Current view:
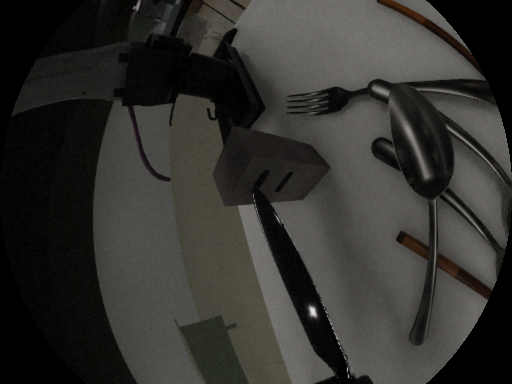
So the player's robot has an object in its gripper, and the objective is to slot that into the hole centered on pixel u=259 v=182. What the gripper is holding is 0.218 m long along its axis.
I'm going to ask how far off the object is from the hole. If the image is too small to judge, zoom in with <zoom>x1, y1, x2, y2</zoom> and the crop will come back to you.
<zoom>200, 110, 360, 270</zoom>
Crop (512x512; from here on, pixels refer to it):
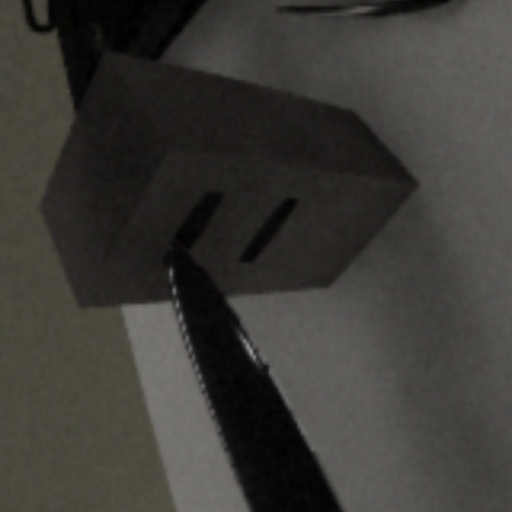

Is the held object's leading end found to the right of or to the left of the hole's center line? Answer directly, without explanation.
Left

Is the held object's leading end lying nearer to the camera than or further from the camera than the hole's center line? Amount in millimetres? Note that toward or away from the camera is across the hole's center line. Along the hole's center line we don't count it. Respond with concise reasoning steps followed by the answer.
Leading end at (170, 245), hole at (191, 230)
Gap along the axis ≈ 5.2 mm
Pushed straight in, it lands at (159, 225)
Its miss has a component of 19.9 px nearer to the camera
Scale that way ≈ 2.86 px/mm
Offset = 19.9 / 2.86 = 7.0 mm
=> Nearer, 7.0 mm

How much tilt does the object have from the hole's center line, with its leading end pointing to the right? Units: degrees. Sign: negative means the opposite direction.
3

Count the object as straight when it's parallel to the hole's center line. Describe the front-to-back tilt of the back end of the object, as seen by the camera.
Leaning toward the camera

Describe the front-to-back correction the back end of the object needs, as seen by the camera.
Leaning away from the camera

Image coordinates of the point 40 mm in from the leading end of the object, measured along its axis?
(260, 436)

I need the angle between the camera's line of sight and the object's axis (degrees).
53 deg

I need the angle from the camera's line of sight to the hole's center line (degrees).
57 deg

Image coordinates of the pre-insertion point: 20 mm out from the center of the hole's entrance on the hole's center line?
(236, 309)

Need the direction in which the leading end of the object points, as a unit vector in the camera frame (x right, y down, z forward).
[-0.35, -0.74, 0.57]

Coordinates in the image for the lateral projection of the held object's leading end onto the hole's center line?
(202, 249)
